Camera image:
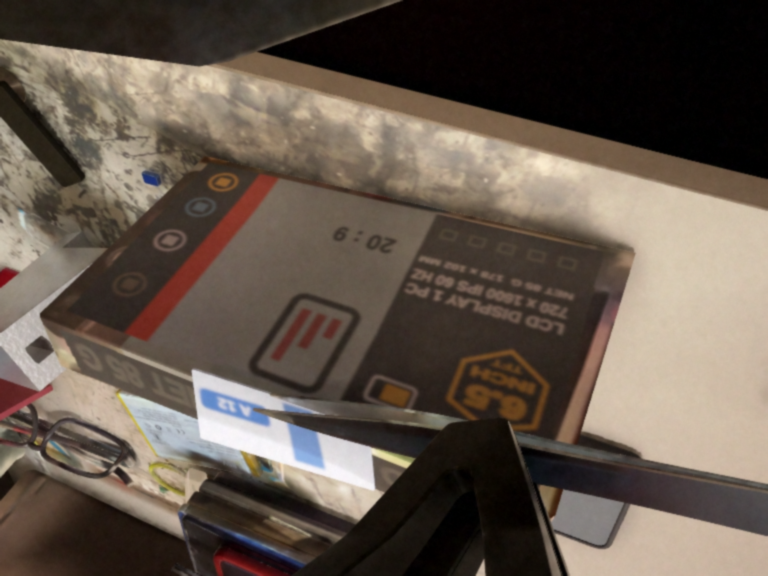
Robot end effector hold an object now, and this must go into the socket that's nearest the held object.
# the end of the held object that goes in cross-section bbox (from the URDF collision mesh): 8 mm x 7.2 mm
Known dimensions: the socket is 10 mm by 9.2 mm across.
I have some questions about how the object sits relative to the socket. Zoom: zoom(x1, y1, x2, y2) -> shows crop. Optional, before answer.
zoom(0, 166, 410, 576)
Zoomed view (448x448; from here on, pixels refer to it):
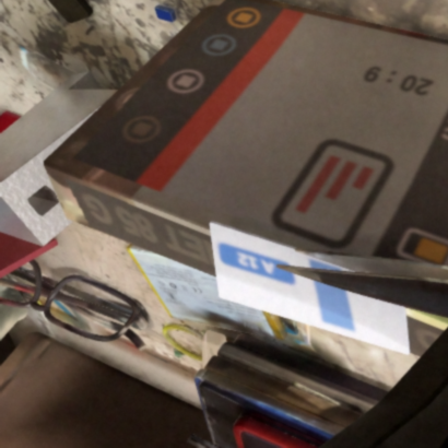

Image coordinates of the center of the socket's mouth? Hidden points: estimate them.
(44, 200)

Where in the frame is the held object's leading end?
(286, 257)

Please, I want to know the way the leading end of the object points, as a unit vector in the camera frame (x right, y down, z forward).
[-0.73, -0.02, 0.68]

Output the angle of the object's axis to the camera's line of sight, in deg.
39°

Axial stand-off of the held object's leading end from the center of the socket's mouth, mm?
151.1 mm

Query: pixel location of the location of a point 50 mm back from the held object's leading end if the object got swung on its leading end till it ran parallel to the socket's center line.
(423, 290)

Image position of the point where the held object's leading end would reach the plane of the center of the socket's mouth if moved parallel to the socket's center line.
(53, 201)

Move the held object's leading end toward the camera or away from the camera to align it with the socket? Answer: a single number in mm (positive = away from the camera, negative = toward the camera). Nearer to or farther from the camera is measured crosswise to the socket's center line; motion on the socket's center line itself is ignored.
-3.8

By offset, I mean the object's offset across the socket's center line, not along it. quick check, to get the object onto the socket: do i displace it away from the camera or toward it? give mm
toward the camera, 3.8 mm

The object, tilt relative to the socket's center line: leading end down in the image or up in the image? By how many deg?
Down, 1°

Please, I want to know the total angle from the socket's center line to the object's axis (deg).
1°
